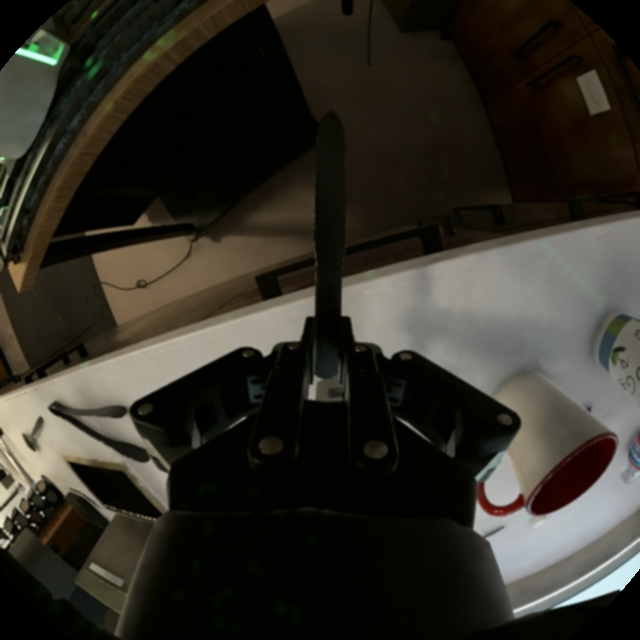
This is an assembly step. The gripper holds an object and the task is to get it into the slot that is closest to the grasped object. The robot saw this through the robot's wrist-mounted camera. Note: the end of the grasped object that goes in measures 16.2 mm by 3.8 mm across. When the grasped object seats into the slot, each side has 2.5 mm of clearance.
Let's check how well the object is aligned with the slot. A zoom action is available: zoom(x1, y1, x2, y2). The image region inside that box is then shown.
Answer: zoom(250, 290, 390, 430)
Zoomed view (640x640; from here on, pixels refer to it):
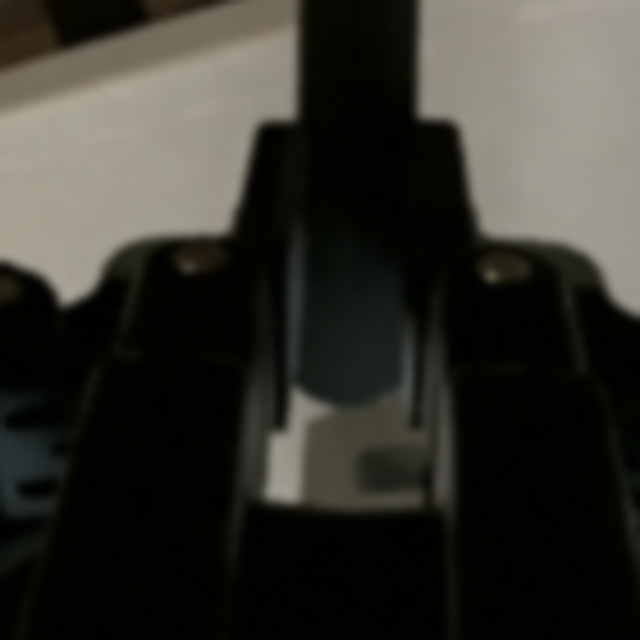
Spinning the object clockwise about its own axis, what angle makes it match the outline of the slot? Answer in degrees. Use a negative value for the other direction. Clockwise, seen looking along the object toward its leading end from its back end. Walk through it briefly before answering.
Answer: Across its leading end, its midline runs from (312, 408) to (386, 405)
Matched to the slot, that would run from (311, 405) to (387, 408)
So it's rolled about 11° counterclockwise
Answer: 11
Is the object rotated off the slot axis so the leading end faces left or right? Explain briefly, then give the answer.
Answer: Leading end at (349, 407)
50 mm back along its center line: (360, 38)
If it were straight, that would be at (277, 91)
The difference has a component of 92.4 px right
At about 8.69 px/mm, that's 92.4 / 8.69 = 10.6 mm
Its back end leans asin(10.6 / 50) = 12° that way, so its leading end points left
Answer: Left
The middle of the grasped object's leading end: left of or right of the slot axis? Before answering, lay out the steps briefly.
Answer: Leading end at (349, 407), slot at (428, 465)
Gap along the axis ≈ 13.4 mm
Pushed straight in, it lands at (364, 472)
Its miss has a component of 64.2 px left
Scale that way ≈ 7.14 px/mm
Offset = 64.2 / 7.14 = 9.0 mm
Answer: Left
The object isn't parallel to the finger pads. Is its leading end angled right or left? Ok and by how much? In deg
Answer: 0 degrees
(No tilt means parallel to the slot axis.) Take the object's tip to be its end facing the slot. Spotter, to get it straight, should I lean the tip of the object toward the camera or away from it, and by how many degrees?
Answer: Away from the camera, 16°
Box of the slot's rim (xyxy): [353, 437, 504, 494]
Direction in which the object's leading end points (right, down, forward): [-0.02, 0.96, 0.29]
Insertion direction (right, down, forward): [0.17, 0.82, 0.55]
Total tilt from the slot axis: 20 degrees
